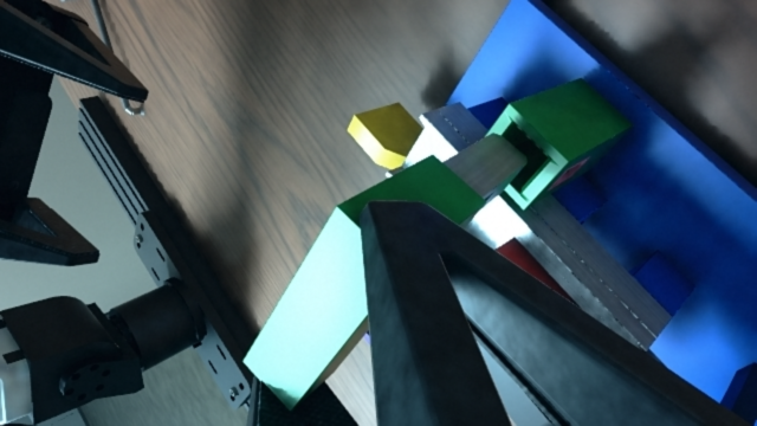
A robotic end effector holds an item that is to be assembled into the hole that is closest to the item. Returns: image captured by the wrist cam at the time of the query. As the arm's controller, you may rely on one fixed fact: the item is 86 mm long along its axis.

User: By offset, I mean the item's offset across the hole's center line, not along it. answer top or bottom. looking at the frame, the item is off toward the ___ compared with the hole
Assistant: top

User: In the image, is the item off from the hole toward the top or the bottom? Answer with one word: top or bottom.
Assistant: top

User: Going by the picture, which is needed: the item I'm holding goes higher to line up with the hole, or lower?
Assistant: lower

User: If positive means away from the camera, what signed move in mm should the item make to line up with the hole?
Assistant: -3 mm

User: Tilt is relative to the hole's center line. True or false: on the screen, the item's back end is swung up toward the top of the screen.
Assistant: False

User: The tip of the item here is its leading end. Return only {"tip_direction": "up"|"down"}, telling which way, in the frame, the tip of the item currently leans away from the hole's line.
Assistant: {"tip_direction": "up"}

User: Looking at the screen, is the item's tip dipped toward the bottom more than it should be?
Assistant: No

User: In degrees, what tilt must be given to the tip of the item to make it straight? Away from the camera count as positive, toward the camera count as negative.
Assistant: -10°

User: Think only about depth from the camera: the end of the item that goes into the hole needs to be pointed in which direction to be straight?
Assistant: Toward the camera

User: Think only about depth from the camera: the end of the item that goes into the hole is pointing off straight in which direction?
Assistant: Away from the camera
